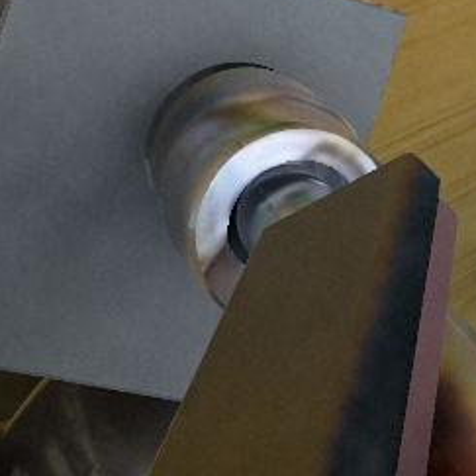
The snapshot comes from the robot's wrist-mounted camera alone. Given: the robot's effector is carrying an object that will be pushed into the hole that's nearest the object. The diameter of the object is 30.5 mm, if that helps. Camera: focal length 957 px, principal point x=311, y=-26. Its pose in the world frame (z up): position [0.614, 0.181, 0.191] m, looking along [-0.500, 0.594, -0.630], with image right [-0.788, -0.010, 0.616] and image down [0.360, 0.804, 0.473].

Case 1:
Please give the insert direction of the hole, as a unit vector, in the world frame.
[-0.32, 0.51, -0.80]

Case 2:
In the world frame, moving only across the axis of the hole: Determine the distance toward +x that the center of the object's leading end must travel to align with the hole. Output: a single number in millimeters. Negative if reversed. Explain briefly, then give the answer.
Move to the right ≈ 0.6 mm, along [-0.89, 0.12, 0.43]
Move toward the bottom of the picture ≈ 1.8 mm, along [0.32, 0.85, 0.42]
x: 0.6 × -0.89 + 1.8 × 0.32 = 0.0 mm
Answer: 0.0

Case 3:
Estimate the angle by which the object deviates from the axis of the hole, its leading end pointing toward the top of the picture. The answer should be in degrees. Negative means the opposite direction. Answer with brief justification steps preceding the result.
Leading end at x=243, y=158
50 mm back along its center line: x=326, y=268
If it were straight, that would be at x=321, y=275
The difference has a component of 6.2 px toward the top of the picture
At about 8.52 px/mm, that's 6.2 / 8.52 = 0.7 mm
Its back end leans asin(0.7 / 50) = 1° that way, so its leading end points toward the bottom of the picture
Answer: -1

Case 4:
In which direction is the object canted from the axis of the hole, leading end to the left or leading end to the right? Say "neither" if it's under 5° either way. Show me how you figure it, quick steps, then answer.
Leading end at x=243, y=158
50 mm back along its center line: x=326, y=268
If it were straight, that would be at x=321, y=275
The difference has a component of 5.0 px to the right
At about 8.52 px/mm, that's 5.0 / 8.52 = 0.6 mm
Its back end leans asin(0.6 / 50) = 1° that way, so its leading end points to the left
Answer: neither

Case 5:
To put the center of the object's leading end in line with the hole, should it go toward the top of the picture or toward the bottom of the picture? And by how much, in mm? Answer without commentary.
1.8 mm down

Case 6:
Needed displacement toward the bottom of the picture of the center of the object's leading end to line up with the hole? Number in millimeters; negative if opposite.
1.8

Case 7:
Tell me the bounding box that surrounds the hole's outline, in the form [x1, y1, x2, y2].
[145, 62, 321, 236]

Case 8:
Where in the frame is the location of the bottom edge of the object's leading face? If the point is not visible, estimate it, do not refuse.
x=244, y=249

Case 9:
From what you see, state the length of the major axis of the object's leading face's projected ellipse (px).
189

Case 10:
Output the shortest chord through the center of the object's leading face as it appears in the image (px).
176

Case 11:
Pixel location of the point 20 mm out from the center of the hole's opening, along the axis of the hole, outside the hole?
x=256, y=183

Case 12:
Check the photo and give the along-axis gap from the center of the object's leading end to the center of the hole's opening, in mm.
11.8

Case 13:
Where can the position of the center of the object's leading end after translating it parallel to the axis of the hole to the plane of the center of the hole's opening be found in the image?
x=231, y=140

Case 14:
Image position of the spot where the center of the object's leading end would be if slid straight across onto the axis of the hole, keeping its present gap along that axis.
x=247, y=168
